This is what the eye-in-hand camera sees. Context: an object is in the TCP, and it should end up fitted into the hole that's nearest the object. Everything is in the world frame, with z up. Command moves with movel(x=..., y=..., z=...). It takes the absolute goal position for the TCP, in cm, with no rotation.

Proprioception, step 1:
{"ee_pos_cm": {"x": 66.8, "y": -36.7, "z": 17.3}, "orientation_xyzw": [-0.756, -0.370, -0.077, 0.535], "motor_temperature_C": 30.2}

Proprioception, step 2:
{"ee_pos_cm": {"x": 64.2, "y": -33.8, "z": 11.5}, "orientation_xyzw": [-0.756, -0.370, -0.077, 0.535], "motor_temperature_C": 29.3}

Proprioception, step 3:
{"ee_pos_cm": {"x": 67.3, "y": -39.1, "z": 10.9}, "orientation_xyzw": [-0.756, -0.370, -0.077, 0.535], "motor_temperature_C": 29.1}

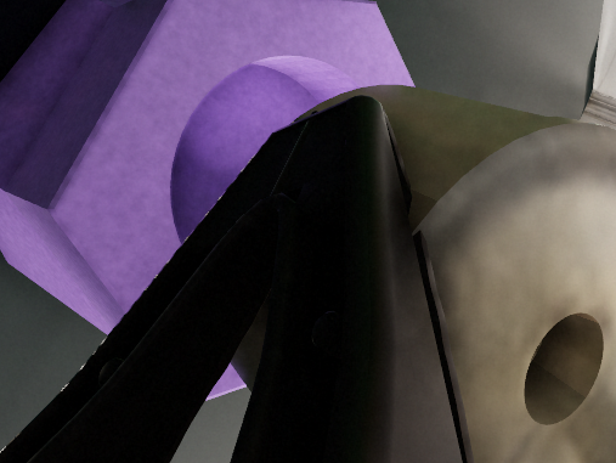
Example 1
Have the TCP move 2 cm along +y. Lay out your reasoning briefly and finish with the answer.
Now at {"x": 67.3, "y": -39.1, "z": 10.9}
Move by {"x": 0.0, "y": 2.0, "z": 0.0}
x: 67.3 + 0.0 = 67.3
y: -39.1 + 2.0 = -37.1
z: 10.9 + 0.0 = 10.9
Final answer: movel(x=67.3, y=-37.1, z=10.9)
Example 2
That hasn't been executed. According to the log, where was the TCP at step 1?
{"x": 66.8, "y": -36.7, "z": 17.3}
